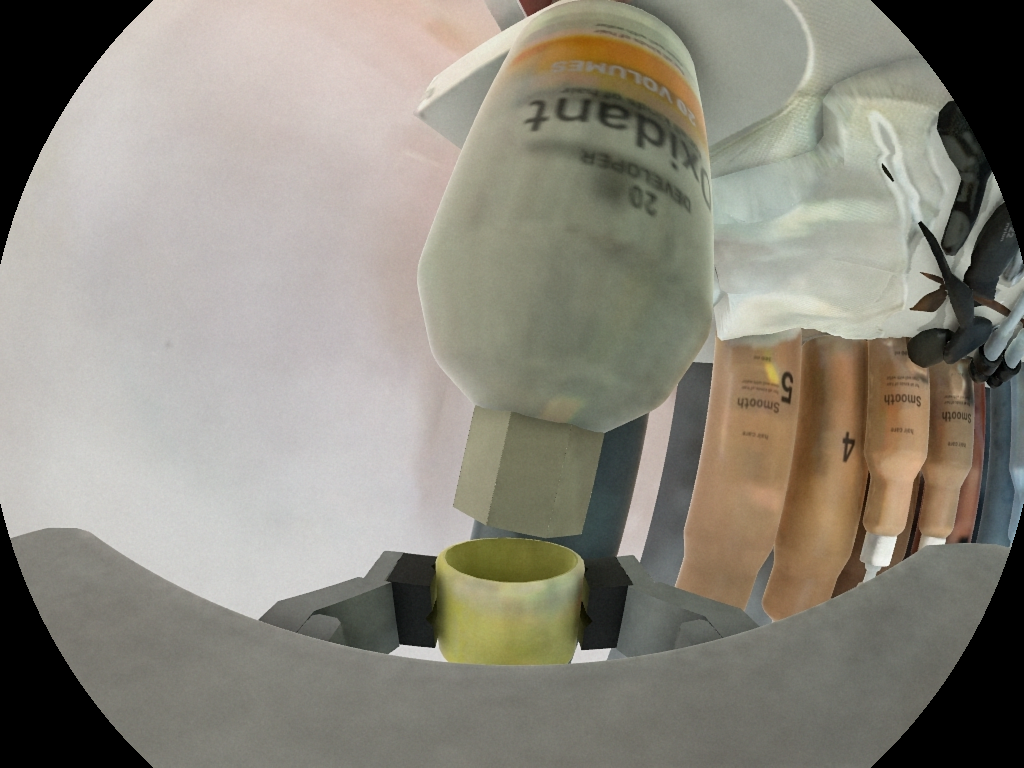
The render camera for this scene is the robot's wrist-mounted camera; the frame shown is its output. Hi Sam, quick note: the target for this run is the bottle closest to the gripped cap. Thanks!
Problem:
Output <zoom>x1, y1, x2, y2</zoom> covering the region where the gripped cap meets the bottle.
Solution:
<zoom>360, 430, 630, 700</zoom>
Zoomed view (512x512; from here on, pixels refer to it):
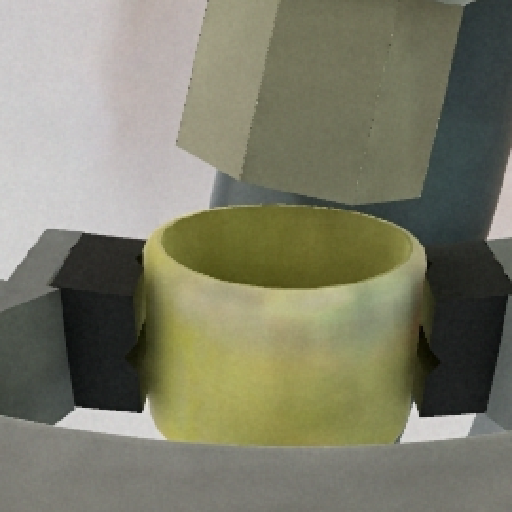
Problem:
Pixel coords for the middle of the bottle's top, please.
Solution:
(299, 163)
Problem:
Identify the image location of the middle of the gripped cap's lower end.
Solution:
(285, 240)
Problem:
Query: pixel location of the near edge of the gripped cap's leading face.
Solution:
(272, 296)
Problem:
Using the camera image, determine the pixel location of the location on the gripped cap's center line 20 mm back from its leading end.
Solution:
(280, 378)
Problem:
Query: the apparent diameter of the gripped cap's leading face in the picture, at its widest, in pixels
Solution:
283 px
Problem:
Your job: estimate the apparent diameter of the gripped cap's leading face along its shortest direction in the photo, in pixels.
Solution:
94 px
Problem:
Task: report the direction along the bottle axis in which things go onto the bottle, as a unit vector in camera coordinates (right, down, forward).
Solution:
[0.21, -0.97, 0.12]
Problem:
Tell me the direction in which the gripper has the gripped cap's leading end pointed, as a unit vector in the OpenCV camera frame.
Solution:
[0.03, -0.99, 0.13]
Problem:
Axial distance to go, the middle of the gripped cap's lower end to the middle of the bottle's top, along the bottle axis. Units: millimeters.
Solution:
10.9 mm
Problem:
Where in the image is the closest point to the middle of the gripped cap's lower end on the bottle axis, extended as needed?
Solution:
(279, 249)
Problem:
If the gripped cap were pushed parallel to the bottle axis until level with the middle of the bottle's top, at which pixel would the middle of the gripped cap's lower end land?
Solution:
(304, 157)
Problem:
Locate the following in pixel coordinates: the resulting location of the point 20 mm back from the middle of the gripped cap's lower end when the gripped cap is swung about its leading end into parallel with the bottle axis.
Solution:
(252, 374)
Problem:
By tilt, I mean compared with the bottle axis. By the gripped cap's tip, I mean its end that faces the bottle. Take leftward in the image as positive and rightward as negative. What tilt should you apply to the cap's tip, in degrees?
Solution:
-10°
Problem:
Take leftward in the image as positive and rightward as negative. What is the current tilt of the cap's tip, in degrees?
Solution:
10°
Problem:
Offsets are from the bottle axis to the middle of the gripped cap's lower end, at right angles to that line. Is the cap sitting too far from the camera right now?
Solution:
Yes
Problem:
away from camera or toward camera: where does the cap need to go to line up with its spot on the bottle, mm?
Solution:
toward camera, 3.7 mm
